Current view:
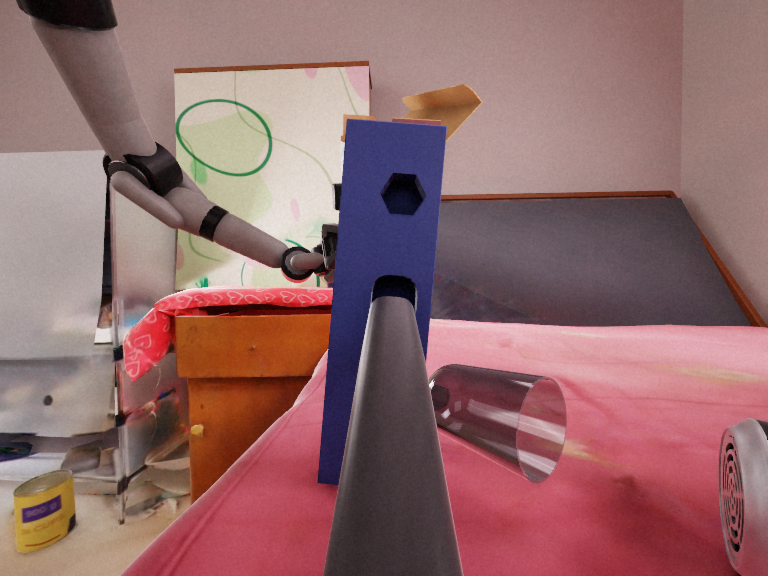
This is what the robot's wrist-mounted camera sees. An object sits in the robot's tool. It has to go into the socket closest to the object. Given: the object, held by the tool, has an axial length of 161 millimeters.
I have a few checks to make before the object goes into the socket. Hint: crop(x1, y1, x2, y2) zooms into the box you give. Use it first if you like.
crop(250, 170, 540, 460)
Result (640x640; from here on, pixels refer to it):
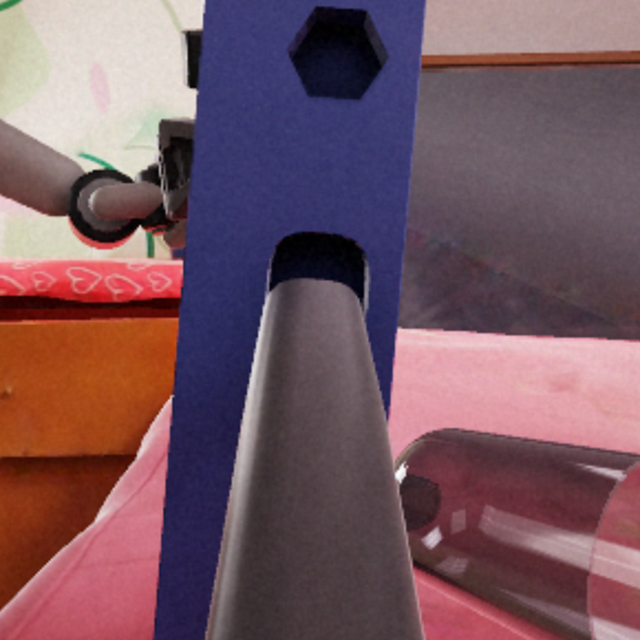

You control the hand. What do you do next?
Swing the object's back end 13° toward the top of the picture, pivoting on its leading end. Move the object 1.4 mm to the right and 8.2 mm toward the top of the picture. Then guide it straight in.

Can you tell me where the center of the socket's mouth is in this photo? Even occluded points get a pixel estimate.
[317, 291]

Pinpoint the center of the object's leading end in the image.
[311, 334]

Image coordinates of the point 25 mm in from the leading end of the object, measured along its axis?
[311, 385]

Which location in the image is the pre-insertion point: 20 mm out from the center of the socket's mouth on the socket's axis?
[318, 298]

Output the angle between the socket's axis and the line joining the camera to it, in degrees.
4

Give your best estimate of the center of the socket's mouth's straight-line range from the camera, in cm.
15.5 cm

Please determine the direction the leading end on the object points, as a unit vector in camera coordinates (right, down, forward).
[0.02, -0.25, 0.97]

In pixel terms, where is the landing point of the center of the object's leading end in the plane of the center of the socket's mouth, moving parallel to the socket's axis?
[310, 327]

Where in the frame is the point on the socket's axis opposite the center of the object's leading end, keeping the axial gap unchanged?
[317, 295]
